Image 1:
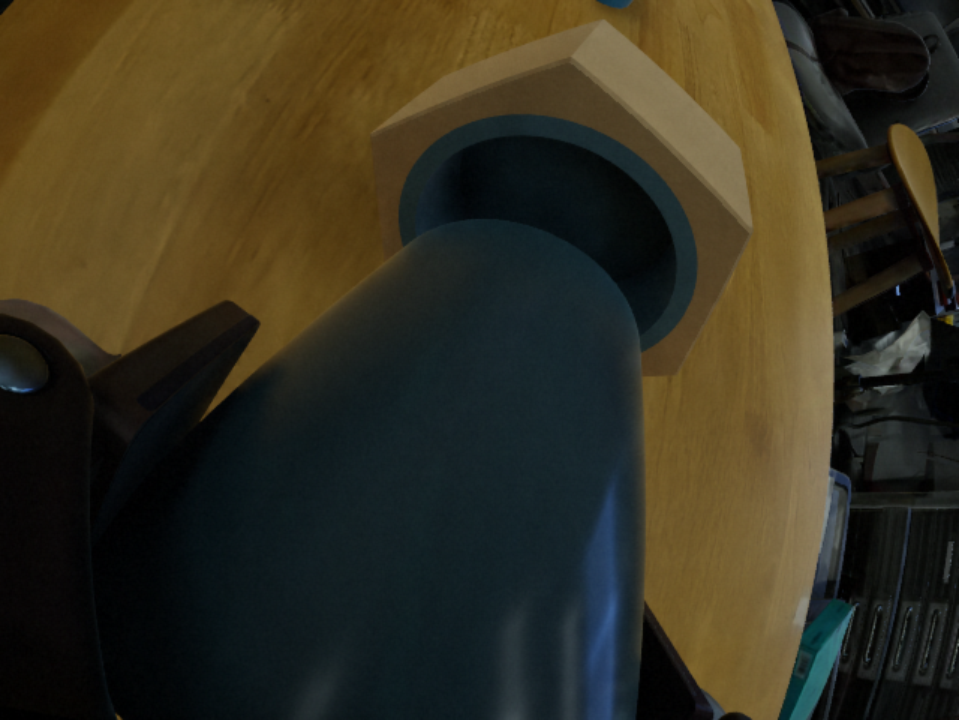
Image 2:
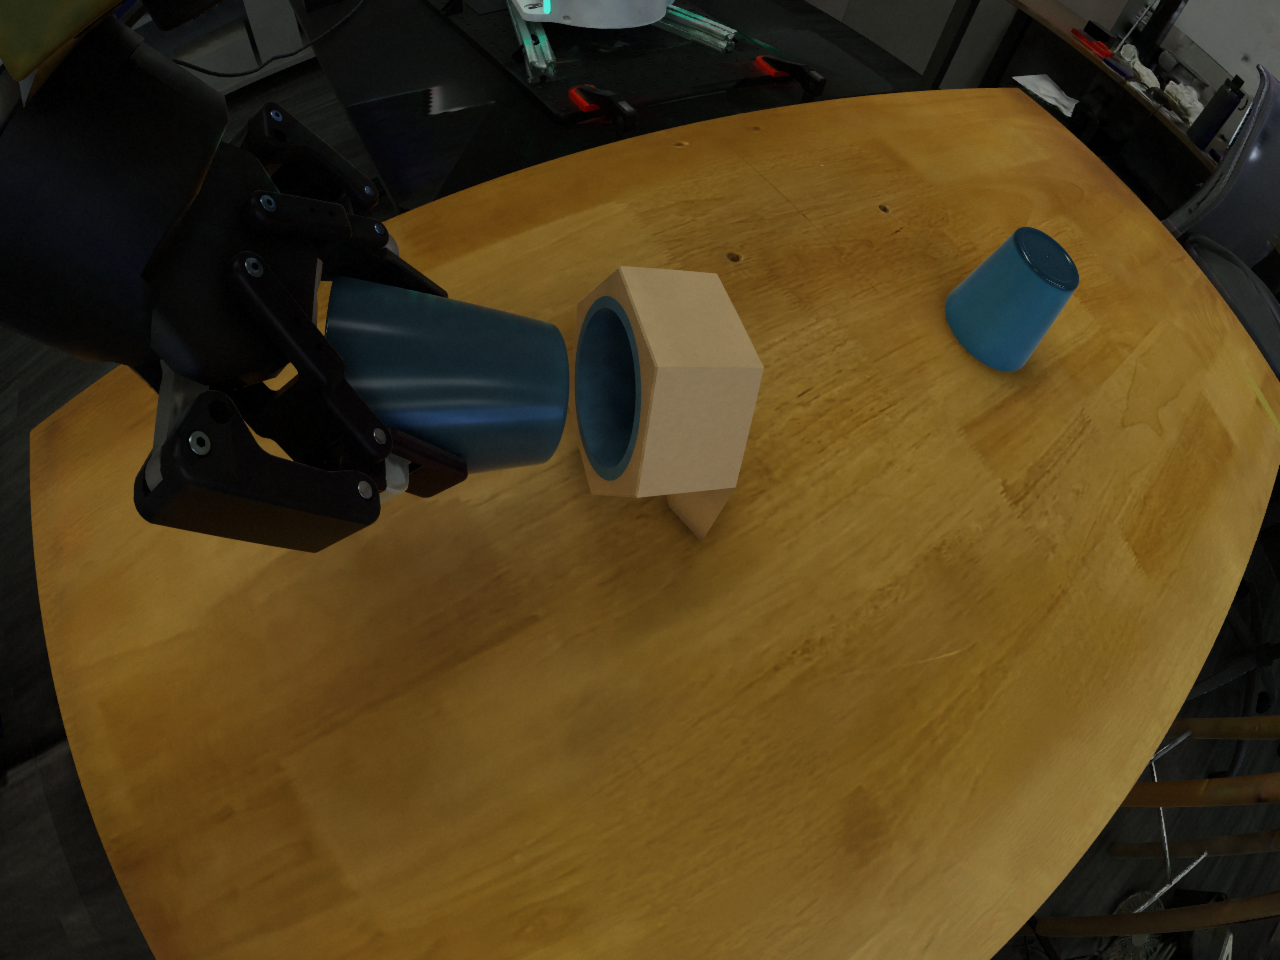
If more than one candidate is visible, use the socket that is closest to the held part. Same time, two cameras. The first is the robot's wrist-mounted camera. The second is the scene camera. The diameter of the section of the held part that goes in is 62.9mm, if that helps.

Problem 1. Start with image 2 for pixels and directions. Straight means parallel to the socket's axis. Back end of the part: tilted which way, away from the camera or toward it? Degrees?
Toward the camera, 3.1°

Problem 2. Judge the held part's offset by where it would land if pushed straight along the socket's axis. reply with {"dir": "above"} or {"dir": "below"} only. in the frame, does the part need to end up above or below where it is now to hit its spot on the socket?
{"dir": "above"}

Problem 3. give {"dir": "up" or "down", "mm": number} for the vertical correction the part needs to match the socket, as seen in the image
{"dir": "up", "mm": 1.2}

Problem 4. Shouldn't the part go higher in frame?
Yes

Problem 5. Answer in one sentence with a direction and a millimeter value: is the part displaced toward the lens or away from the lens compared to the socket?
It is displaced 0.8 mm away from the lens.

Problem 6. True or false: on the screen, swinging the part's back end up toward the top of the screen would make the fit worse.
True

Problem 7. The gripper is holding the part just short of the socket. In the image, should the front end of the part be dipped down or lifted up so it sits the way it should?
up
